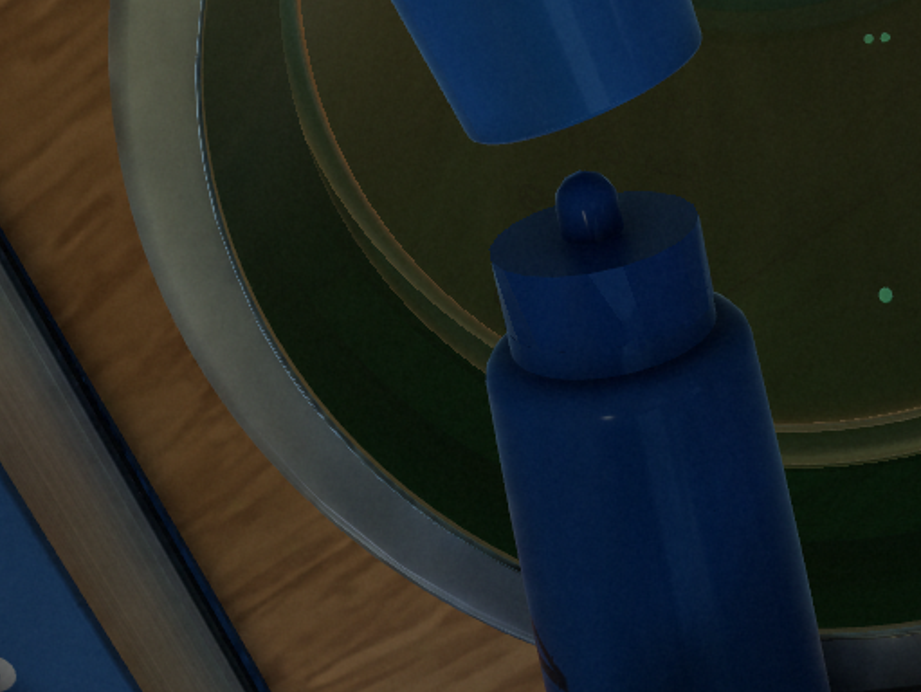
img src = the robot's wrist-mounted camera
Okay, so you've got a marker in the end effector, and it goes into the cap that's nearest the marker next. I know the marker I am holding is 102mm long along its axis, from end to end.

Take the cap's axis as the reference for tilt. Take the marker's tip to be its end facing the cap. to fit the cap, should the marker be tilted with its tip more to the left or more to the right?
left
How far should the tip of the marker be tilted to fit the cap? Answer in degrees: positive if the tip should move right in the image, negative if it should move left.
-11°
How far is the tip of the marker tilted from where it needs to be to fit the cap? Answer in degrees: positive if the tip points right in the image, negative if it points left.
+11°
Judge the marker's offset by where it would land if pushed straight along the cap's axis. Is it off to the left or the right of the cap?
left
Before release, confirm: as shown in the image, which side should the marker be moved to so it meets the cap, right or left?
Right
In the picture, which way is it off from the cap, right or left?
left
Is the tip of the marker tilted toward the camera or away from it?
toward
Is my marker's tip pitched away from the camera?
No.
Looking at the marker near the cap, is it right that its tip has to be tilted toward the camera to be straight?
No
